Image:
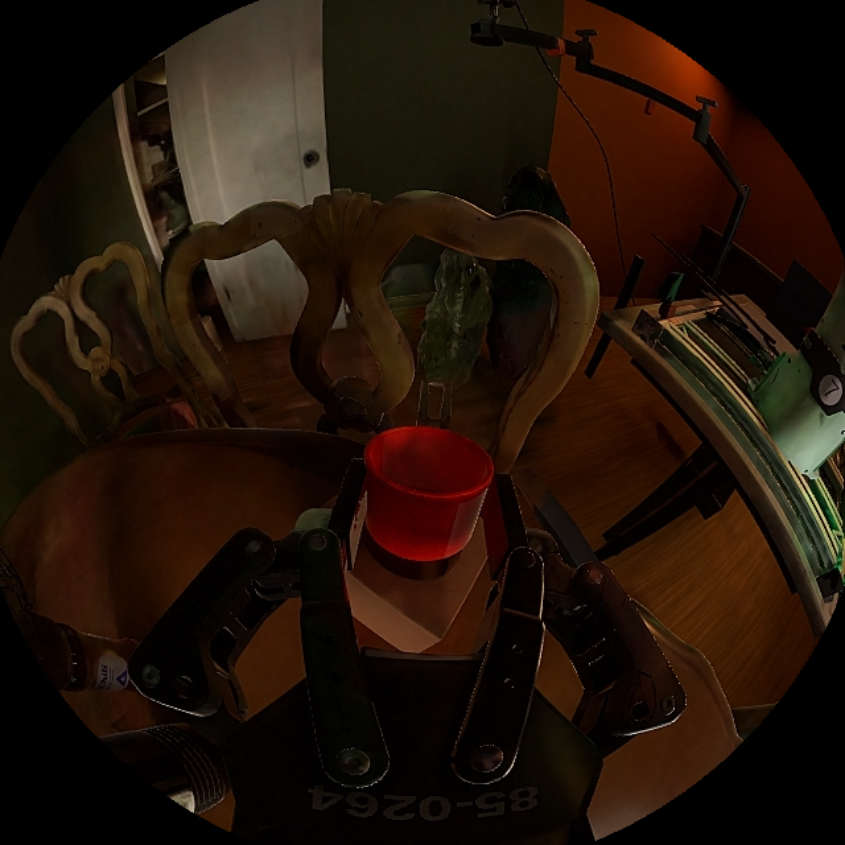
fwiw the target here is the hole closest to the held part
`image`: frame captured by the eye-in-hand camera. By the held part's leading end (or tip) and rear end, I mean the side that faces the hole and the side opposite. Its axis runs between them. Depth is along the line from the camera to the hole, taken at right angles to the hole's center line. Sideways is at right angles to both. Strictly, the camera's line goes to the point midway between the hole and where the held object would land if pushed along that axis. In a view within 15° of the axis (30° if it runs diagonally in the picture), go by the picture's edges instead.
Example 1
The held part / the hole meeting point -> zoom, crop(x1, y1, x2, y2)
crop(290, 400, 500, 610)
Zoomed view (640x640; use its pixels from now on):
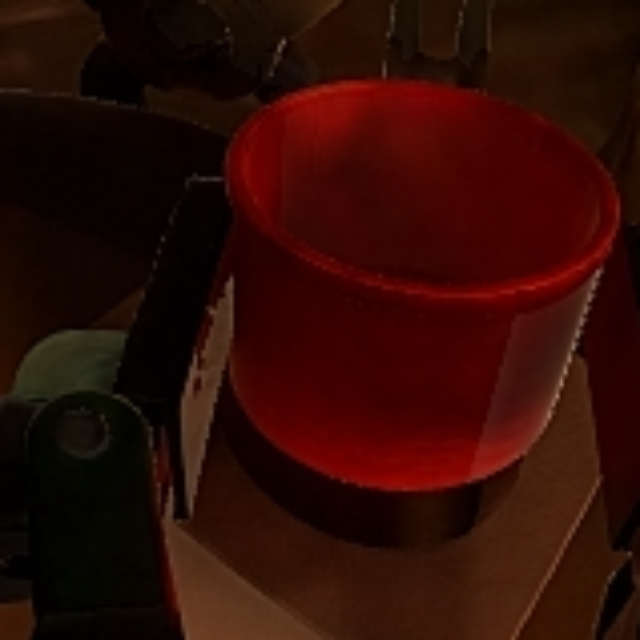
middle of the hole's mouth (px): [374, 401]
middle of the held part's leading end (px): [393, 367]
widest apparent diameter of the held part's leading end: 328 px
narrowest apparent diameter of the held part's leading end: 223 px
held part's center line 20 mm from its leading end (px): [410, 263]
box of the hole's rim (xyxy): [213, 275, 522, 548]
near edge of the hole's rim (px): [298, 520]
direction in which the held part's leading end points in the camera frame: [-0.12, 0.89, 0.43]
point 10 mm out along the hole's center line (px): [396, 365]
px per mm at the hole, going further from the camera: 5.0
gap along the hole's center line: 7.8 mm
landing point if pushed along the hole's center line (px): [375, 394]
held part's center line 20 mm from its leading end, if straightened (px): [443, 284]
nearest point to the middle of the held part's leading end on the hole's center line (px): [391, 374]

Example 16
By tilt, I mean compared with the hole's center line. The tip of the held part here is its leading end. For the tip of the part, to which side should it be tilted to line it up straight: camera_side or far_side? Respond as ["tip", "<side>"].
["tip", "far_side"]

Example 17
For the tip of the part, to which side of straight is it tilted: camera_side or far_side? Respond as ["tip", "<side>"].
["tip", "camera_side"]

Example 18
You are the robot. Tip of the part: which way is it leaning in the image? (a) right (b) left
a

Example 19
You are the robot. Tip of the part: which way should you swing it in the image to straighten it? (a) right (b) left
b

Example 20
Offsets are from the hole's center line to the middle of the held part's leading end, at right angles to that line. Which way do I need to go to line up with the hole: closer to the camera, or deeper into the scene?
Closer to the camera.
